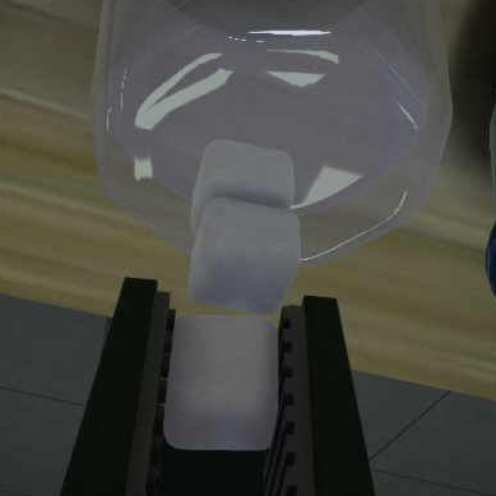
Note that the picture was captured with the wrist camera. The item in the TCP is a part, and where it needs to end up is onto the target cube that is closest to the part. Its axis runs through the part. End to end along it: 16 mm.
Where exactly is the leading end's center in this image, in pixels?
(224, 332)

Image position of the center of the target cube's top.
(243, 288)

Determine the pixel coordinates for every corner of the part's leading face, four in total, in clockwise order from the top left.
(168, 308), (275, 308), (277, 356), (177, 354)

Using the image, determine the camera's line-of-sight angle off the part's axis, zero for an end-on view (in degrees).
56.1

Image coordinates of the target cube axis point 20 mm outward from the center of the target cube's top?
(239, 401)

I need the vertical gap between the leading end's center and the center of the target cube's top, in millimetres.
10

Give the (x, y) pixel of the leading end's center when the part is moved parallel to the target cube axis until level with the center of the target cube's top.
(226, 279)

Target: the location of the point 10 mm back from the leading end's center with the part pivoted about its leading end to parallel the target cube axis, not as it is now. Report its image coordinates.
(221, 393)

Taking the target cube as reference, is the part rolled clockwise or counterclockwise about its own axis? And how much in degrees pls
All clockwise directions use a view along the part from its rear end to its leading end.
16.9 degrees counterclockwise

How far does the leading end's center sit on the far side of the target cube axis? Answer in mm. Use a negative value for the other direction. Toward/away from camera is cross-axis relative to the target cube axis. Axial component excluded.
-2

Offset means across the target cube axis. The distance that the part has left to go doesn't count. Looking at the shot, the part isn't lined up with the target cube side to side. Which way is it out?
Left

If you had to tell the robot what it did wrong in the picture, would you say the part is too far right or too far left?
I'd say it's too far left.

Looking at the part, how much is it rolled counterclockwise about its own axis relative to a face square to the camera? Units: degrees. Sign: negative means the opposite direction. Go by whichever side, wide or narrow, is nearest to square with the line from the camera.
5.8
